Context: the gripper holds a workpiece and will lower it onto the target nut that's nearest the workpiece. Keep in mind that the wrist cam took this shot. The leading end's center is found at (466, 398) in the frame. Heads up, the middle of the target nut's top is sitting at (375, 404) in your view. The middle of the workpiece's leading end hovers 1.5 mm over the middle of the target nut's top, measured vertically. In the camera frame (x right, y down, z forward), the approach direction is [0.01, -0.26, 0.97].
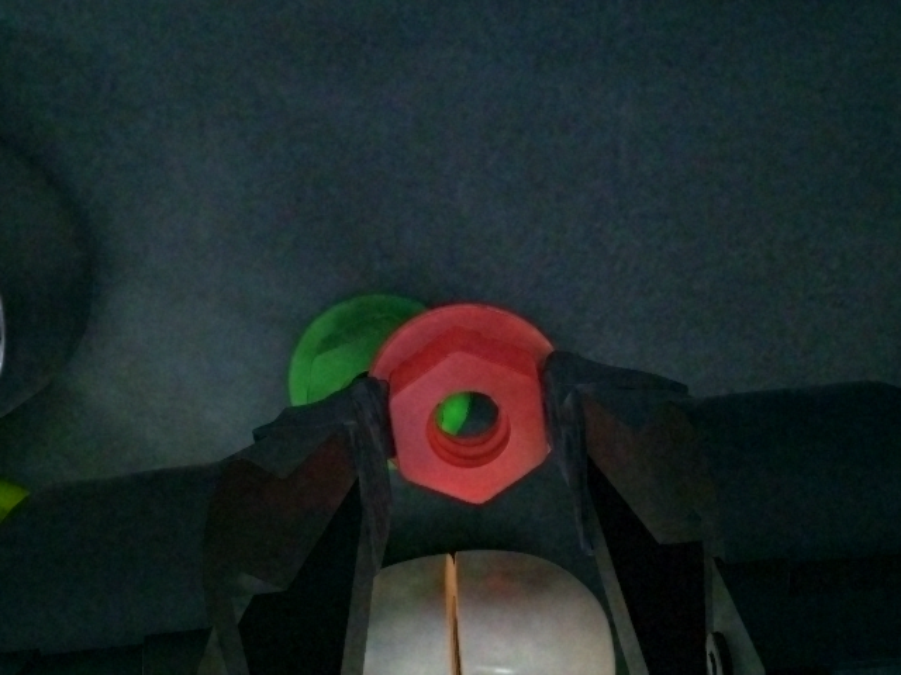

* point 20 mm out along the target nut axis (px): (363, 447)
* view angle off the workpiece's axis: 22.6°
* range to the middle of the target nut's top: 15.7 cm
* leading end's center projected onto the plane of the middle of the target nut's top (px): (466, 395)
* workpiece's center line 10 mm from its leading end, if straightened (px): (466, 418)

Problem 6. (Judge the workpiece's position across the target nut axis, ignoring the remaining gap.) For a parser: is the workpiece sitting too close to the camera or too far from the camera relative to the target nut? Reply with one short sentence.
It is too close to the camera.

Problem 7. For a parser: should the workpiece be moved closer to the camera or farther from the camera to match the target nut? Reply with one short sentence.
It should be moved farther from the camera.

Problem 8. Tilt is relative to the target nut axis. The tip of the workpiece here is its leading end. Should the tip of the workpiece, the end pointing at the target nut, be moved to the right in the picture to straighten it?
Yes

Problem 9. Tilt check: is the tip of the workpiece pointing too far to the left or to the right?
left

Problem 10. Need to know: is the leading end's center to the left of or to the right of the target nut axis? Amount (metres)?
0.0154 m right

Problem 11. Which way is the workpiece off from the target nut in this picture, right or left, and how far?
Right, 15.4 mm
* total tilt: 4.0°
